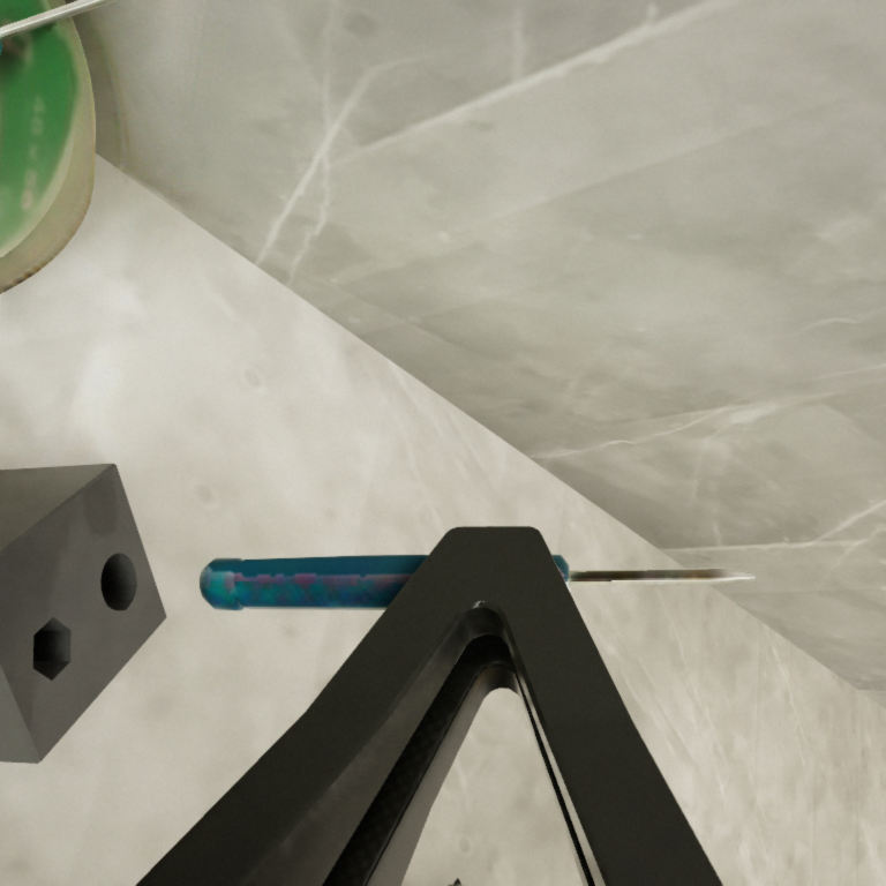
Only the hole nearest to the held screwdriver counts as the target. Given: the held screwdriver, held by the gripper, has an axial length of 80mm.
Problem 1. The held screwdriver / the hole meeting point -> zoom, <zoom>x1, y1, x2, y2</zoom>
<zoom>0, 430, 390, 820</zoom>
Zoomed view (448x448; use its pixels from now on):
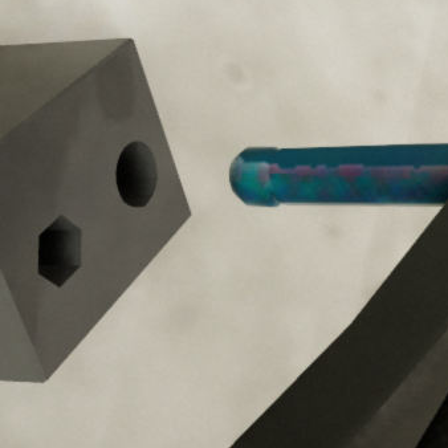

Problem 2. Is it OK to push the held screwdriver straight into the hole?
Not yet. Swing the held screwdriver's tail end 5.3 deg to the near side, pivoting on its leading end. Then slide it straight in.

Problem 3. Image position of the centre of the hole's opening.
(137, 174)

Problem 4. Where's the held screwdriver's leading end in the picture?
(235, 176)

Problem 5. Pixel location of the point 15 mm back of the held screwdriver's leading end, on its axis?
(342, 174)

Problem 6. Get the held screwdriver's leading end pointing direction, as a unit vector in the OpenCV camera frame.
[-0.98, 0.04, 0.20]

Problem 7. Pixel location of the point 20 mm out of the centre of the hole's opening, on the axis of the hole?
(267, 172)

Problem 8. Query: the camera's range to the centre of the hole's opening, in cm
15.9 cm

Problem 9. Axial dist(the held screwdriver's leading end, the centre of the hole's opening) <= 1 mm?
No

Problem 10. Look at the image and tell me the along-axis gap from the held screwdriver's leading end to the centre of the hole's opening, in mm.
15.3 mm

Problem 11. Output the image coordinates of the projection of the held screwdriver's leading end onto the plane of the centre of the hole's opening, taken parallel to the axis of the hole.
(136, 177)
